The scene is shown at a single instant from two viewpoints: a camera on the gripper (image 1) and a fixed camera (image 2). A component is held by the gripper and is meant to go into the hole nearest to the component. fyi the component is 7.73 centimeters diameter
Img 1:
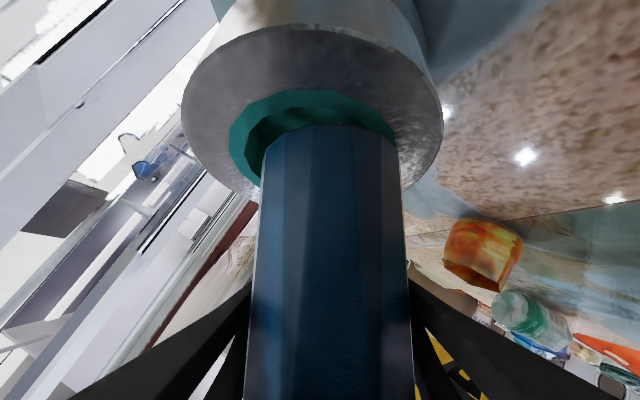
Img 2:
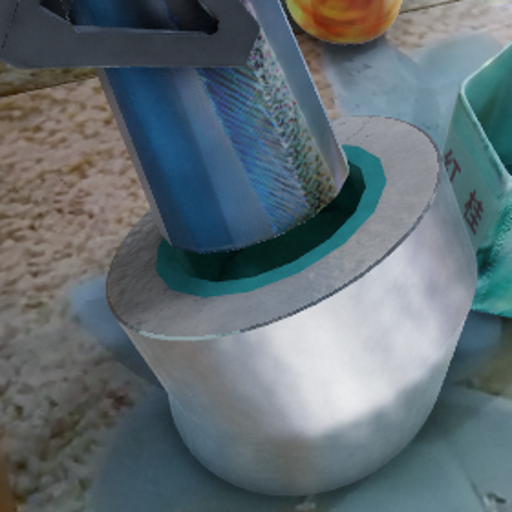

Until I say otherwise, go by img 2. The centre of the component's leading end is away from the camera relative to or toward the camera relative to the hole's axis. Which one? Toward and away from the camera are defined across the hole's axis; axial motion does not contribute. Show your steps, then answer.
Img 2: leading end at (255, 196), hole at (268, 214)
Img 1: leading end at (330, 170), hole at (312, 164)
Let g be the gap along the axis, d the offset away from img 2's camera, and s the offset to the right in img 2
s ≈ -1.5 mm
In img 2 it looks 8.6 mm out along the axis: 0.89 g + 0.46 d = 8.6
In img 1 it looks 10.6 mm across the axis (right is positive): 0.99 d - 0.13 s = 10.6
Solving: g = 4.2 mm, d = 10.5 mm
Answer: away
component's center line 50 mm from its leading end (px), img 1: (329, 256)
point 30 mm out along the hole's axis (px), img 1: (310, 208)
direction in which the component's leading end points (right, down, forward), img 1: [0.03, -0.90, 0.43]
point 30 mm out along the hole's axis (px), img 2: (235, 148)
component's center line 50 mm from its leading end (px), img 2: (205, 78)
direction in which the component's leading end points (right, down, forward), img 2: [0.27, 0.74, 0.61]
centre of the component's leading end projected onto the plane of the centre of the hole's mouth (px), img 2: (259, 205)
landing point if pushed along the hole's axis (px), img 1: (330, 165)
